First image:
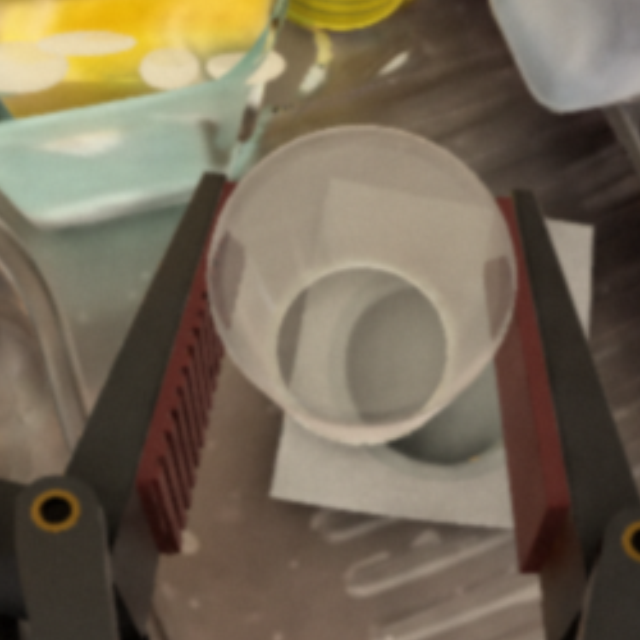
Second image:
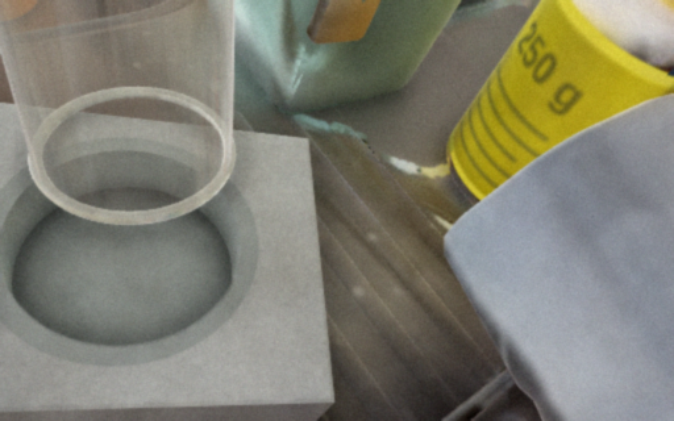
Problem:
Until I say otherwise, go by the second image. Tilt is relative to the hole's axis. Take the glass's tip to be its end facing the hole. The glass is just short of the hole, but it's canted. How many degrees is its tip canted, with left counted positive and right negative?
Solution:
-5°

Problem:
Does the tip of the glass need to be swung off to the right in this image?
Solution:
No.

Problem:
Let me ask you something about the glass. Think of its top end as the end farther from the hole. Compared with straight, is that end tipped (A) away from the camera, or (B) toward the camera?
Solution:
A

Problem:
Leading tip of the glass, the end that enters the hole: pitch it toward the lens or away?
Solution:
Away

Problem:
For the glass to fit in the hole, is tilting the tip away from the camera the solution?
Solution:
Yes

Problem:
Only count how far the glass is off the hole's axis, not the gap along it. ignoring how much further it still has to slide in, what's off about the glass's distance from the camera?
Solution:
it's too far

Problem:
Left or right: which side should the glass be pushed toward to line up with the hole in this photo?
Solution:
left

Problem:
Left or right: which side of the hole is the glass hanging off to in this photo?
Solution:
right

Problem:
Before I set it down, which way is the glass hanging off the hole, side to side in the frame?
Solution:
Right
